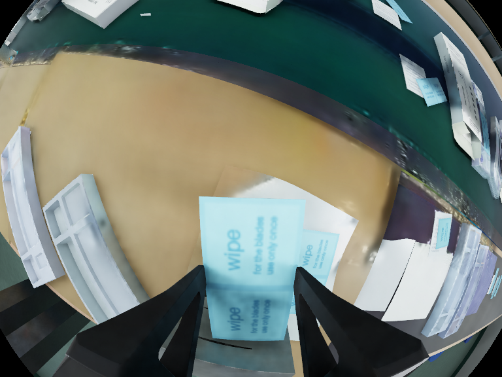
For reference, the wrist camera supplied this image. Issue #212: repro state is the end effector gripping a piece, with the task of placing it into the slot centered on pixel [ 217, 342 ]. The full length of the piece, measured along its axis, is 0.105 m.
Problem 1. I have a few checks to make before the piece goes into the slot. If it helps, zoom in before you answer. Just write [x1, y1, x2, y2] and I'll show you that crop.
[130, 107, 400, 377]
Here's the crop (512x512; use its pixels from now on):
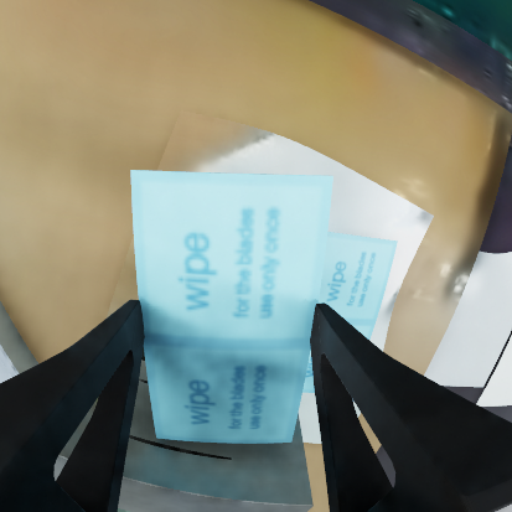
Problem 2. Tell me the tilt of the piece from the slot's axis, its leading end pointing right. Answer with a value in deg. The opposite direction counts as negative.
15
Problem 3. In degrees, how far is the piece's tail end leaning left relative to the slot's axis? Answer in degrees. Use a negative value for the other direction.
15
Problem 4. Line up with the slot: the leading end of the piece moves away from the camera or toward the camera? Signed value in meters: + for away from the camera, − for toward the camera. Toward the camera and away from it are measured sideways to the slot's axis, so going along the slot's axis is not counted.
-0.0084
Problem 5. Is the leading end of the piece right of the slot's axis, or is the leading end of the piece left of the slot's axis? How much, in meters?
0.0190 m right
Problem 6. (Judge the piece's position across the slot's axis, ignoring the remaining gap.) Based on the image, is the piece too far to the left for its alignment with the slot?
No
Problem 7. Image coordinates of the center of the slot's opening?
(165, 446)
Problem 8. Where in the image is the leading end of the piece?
(223, 442)
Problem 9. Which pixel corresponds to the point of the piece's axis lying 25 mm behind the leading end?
(225, 402)
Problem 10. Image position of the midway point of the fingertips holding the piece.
(227, 319)
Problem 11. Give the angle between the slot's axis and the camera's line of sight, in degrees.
34
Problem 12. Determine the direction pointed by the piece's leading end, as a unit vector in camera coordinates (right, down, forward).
[-0.03, 0.98, 0.19]
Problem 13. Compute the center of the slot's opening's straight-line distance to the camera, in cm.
15.7 cm
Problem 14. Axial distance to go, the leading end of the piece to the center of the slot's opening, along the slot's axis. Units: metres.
0.0075 m
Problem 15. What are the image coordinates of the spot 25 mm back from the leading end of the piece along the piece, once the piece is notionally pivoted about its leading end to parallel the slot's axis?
(245, 405)
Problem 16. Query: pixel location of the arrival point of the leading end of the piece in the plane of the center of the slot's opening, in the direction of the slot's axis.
(218, 451)
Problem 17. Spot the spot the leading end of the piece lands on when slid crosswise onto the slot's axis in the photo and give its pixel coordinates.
(169, 437)
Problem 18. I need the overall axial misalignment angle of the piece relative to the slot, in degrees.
16
